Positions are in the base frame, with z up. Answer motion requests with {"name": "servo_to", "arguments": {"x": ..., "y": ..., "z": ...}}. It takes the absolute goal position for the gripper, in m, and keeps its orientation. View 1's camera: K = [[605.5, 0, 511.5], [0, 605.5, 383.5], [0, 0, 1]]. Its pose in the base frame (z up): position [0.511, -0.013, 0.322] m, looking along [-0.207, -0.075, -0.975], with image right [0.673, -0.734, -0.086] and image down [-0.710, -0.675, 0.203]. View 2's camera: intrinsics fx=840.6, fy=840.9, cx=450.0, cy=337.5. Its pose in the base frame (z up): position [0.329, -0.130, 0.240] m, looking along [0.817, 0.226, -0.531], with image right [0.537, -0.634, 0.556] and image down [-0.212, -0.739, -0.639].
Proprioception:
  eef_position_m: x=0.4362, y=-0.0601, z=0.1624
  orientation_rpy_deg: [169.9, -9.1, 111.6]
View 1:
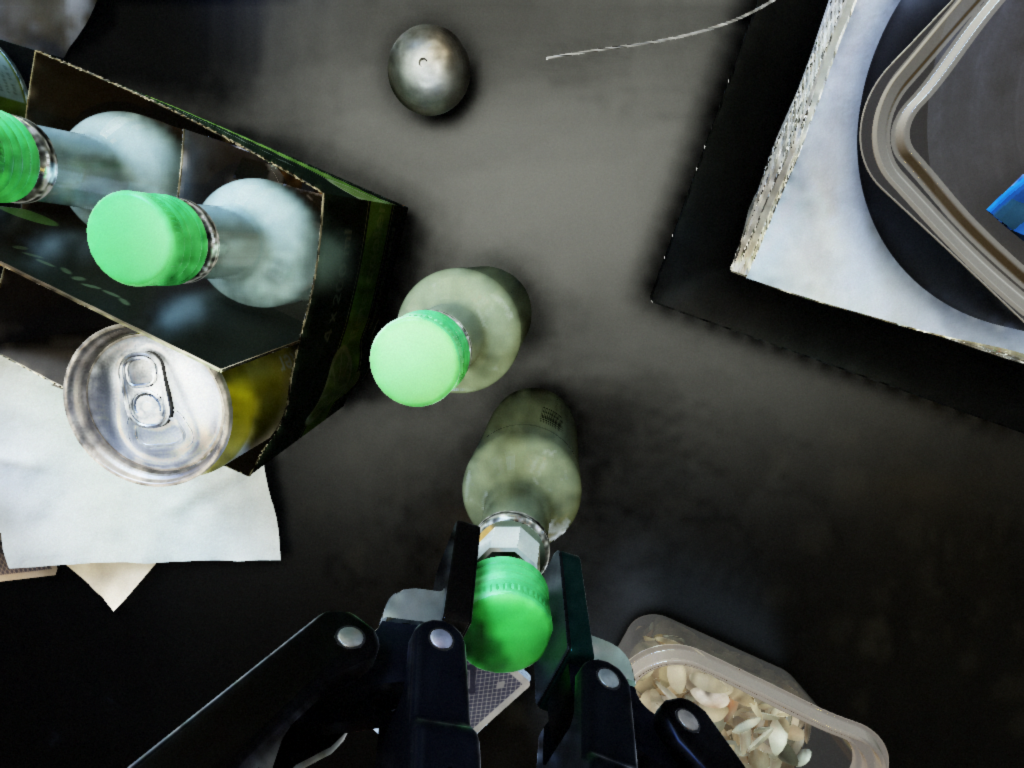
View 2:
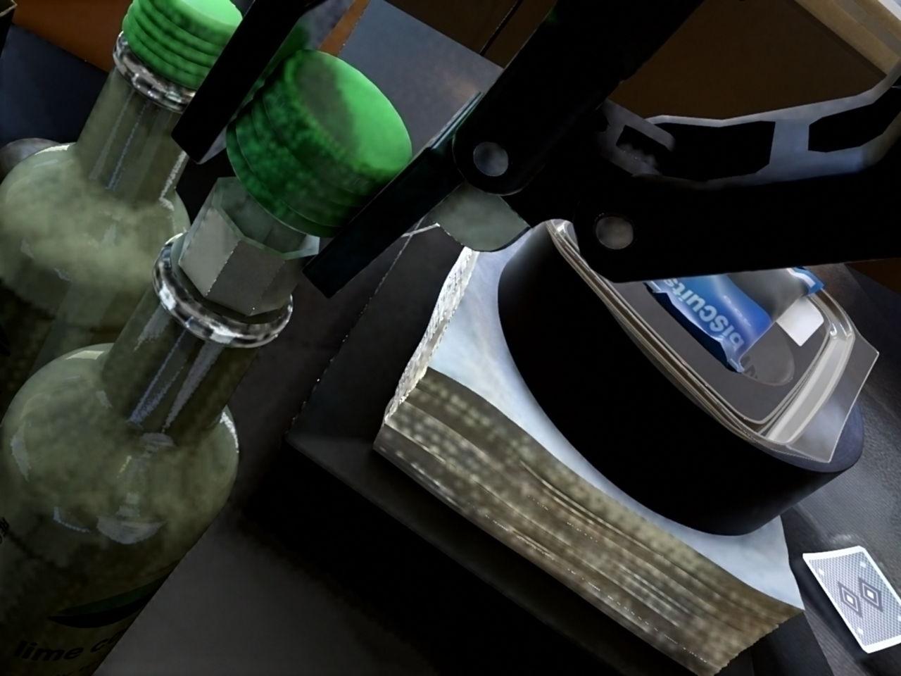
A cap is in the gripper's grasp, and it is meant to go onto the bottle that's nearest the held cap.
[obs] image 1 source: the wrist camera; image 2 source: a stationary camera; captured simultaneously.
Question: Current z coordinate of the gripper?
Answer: 0.1624 m
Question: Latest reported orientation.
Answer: [169.9, -9.1, 111.6]
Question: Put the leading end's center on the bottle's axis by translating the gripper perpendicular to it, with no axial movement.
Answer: {"name": "servo_to", "arguments": {"x": 0.4361, "y": -0.0602, "z": 0.1624}}
